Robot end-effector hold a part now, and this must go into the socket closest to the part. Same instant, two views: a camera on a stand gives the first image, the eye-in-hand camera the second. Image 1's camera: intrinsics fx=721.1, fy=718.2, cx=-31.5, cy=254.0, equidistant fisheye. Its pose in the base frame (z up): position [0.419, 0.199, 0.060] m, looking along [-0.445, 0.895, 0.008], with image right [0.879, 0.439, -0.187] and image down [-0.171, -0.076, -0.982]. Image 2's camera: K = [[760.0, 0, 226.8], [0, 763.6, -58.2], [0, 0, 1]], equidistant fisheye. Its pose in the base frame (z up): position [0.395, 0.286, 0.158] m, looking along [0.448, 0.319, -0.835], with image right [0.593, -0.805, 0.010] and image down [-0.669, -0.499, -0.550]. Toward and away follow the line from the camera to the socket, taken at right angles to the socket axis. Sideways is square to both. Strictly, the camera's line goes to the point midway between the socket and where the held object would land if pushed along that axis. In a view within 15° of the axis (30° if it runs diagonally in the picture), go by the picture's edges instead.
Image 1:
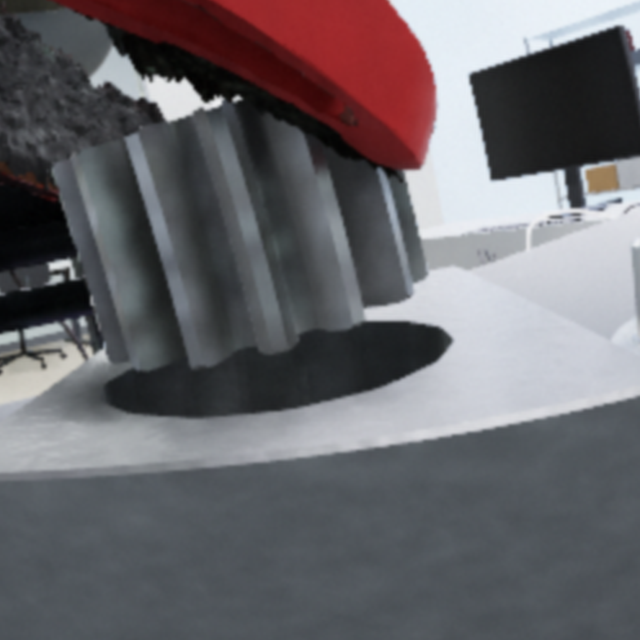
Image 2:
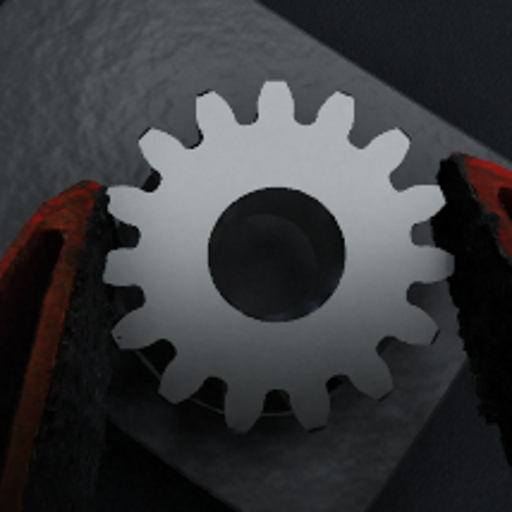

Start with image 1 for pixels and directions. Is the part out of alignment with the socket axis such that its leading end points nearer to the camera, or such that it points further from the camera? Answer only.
Further
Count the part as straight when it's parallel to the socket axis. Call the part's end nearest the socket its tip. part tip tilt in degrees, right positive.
5
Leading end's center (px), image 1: (267, 311)
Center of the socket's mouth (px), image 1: (275, 361)
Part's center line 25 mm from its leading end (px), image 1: (212, 120)
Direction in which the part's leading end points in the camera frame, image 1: [0.29, 0.96, 0.01]
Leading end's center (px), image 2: (263, 265)
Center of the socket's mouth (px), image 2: (260, 270)
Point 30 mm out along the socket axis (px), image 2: (273, 231)
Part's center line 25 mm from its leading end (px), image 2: (276, 254)
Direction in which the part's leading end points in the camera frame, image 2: [-0.01, 0.46, 0.89]
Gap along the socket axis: 7 mm
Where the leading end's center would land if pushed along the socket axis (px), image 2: (261, 271)
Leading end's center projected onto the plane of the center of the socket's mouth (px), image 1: (274, 362)
